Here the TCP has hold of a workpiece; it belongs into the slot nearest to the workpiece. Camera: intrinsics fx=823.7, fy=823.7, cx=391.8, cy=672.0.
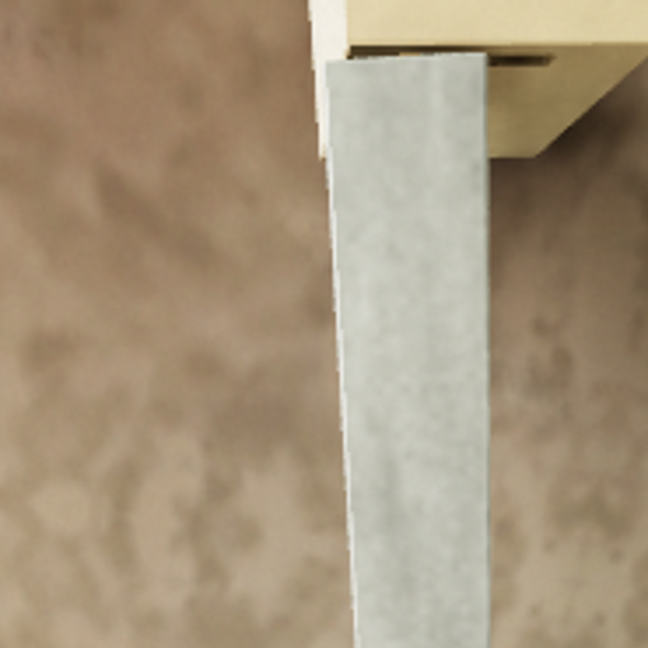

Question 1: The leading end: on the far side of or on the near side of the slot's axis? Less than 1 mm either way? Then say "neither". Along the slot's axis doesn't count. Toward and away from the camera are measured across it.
Near side

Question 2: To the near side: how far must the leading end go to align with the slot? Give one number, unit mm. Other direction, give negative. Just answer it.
-7.5
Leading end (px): (404, 59)
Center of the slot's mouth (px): (474, 60)
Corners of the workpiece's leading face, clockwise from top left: (320, 58), (488, 49), (485, 61), (323, 69)
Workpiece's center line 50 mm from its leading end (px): (415, 410)
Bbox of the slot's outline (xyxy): [392, 54, 558, 67]
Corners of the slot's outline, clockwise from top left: (396, 55), (558, 54), (548, 65), (392, 67)
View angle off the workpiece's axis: 70.9°
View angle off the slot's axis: 72.9°
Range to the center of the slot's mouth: 16.1 cm
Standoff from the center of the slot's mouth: 1.5 mm
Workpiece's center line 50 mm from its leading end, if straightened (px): (417, 410)
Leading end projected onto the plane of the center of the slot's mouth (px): (403, 48)
